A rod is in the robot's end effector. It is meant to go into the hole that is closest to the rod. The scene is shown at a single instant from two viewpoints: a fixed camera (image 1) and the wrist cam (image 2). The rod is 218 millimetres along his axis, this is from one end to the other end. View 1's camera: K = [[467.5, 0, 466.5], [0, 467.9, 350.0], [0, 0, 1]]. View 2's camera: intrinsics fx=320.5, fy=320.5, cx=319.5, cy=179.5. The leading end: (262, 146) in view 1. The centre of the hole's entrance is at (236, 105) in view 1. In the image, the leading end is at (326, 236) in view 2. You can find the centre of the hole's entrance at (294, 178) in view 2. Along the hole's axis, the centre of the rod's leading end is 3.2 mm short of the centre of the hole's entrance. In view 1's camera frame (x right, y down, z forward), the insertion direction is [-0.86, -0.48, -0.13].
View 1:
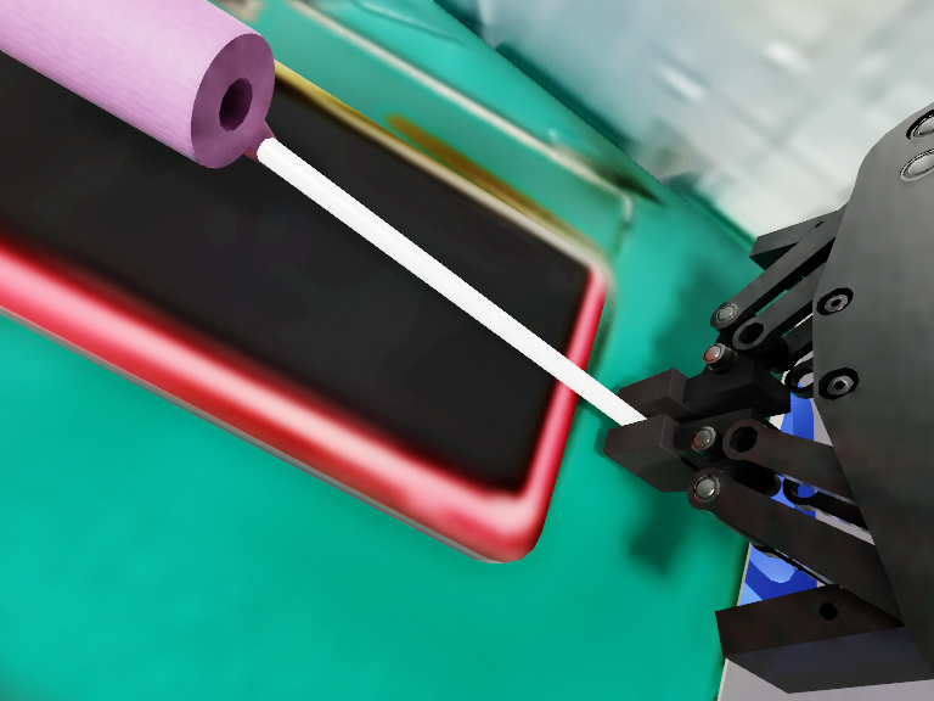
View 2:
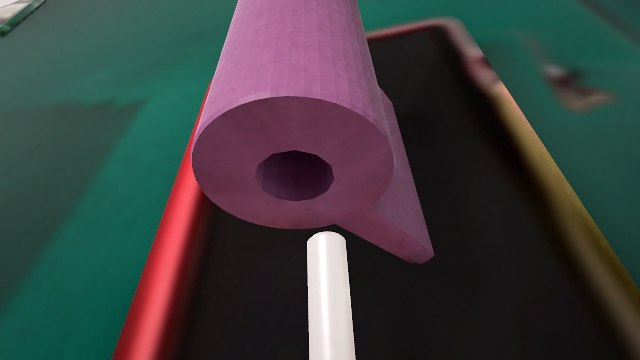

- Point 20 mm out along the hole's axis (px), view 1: (348, 172)
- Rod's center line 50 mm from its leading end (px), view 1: (482, 309)
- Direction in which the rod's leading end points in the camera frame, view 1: [-0.79, -0.56, -0.26]
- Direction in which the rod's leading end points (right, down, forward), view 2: [-0.04, -0.86, 0.50]
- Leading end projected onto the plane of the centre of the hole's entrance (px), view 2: (325, 214)
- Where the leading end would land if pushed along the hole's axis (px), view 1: (246, 137)
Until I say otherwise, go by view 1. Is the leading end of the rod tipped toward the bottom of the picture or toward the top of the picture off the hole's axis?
Up
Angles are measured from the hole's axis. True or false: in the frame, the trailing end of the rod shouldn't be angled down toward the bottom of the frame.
True
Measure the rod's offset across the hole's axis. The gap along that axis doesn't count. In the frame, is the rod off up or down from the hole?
down
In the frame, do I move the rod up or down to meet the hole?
up
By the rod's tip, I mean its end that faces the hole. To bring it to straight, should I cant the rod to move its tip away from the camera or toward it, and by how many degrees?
Tip away from the camera, 6.4°
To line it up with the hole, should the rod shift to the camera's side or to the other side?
the camera's side
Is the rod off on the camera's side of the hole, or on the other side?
the other side
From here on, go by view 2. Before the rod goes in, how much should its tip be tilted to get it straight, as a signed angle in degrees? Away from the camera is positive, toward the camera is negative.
+9.3°
